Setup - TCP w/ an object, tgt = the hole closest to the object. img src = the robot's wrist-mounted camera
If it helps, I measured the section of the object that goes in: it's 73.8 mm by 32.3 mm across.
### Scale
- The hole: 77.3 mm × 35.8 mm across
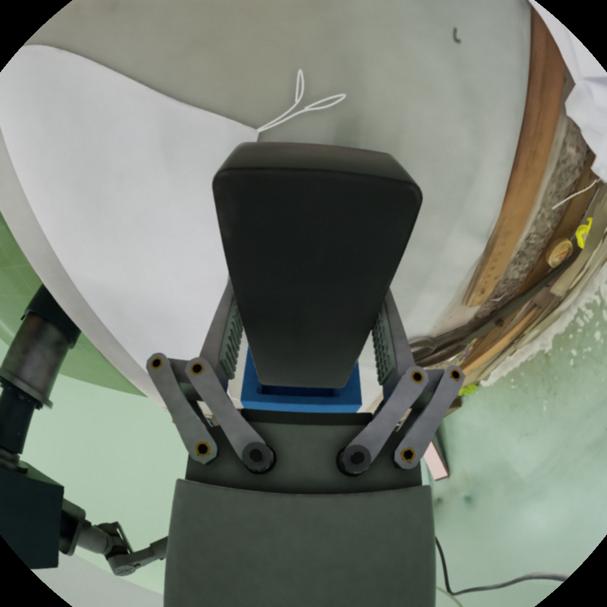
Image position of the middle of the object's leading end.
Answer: (302, 371)
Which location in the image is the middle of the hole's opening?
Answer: (298, 378)
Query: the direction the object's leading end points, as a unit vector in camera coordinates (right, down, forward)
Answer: [-0.04, 0.62, 0.78]
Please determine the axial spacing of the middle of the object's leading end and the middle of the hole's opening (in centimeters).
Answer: 1.67
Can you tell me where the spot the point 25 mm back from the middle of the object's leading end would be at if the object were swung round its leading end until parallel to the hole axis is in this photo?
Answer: (304, 358)
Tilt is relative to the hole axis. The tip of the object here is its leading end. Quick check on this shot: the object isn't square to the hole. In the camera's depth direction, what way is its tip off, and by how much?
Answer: Away from the camera, 2°
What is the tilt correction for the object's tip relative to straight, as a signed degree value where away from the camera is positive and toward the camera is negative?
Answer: -2°
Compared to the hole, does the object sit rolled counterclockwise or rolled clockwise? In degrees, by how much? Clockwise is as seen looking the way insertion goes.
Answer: 1 deg clockwise
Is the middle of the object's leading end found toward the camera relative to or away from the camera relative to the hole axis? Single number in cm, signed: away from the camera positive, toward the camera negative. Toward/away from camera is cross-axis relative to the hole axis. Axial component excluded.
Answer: 0.00
